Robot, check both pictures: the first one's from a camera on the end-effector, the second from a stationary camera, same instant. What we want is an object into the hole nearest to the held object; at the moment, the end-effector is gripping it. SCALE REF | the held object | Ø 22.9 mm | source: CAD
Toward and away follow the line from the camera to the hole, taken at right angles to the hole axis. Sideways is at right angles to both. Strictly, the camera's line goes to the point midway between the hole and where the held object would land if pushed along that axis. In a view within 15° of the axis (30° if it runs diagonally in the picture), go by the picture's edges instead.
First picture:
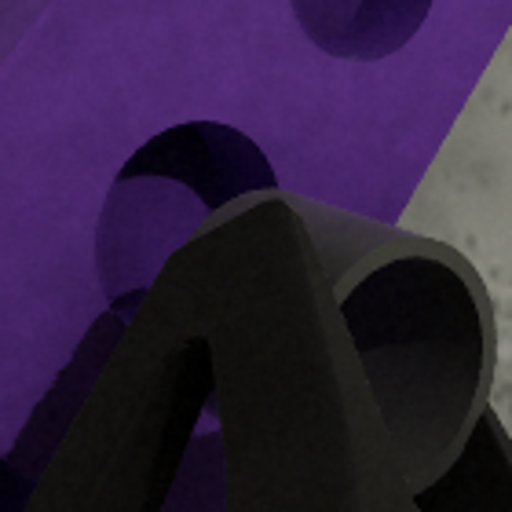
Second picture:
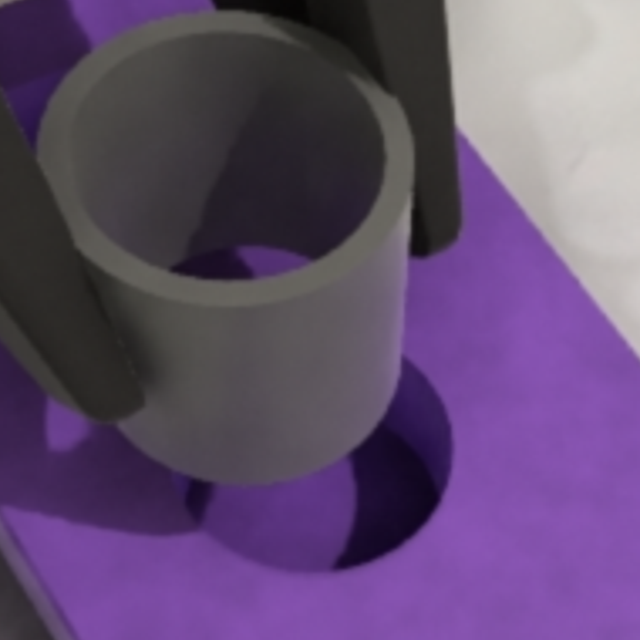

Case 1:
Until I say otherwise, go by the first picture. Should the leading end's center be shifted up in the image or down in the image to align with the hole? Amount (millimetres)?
up, 4 mm
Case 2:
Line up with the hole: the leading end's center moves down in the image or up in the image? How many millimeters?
up, 4 mm
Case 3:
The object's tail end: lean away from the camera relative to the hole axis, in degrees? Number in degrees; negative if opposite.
1
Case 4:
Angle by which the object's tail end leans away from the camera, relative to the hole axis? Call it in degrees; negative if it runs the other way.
1
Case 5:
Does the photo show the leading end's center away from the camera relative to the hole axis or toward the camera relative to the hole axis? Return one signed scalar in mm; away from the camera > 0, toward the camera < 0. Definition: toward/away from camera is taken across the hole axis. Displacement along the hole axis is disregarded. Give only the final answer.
3
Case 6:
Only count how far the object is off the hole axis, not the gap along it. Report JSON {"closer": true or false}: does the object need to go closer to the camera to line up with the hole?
{"closer": true}
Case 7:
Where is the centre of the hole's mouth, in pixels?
(192, 229)
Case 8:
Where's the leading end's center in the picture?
(258, 302)
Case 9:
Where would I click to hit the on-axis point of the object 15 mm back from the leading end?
(343, 341)
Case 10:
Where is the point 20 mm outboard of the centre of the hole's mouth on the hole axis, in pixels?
(292, 269)
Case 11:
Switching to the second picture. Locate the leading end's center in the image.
(250, 351)
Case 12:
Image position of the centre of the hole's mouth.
(313, 444)
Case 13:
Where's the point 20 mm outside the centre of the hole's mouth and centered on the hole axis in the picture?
(312, 315)
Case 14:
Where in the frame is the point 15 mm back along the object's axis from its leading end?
(238, 235)
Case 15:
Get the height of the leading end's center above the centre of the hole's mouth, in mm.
13 mm
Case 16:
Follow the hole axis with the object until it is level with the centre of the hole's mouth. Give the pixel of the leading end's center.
(256, 432)
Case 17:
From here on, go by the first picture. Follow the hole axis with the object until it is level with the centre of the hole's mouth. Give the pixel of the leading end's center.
(195, 274)
